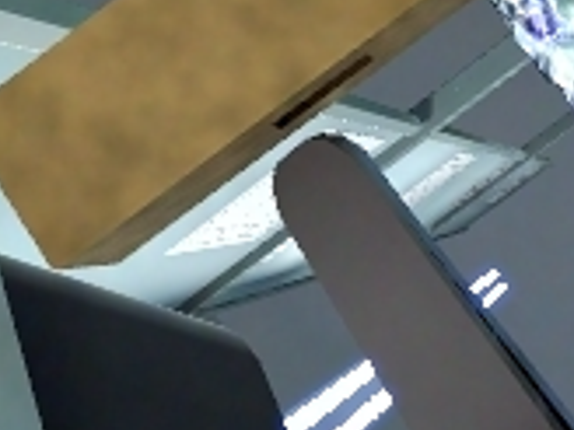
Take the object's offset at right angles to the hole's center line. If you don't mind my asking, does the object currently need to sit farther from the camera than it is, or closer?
farther
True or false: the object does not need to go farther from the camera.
False
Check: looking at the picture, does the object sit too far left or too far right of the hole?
Too far left
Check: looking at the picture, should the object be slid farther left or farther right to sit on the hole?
Farther right
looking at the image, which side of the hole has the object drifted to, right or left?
left
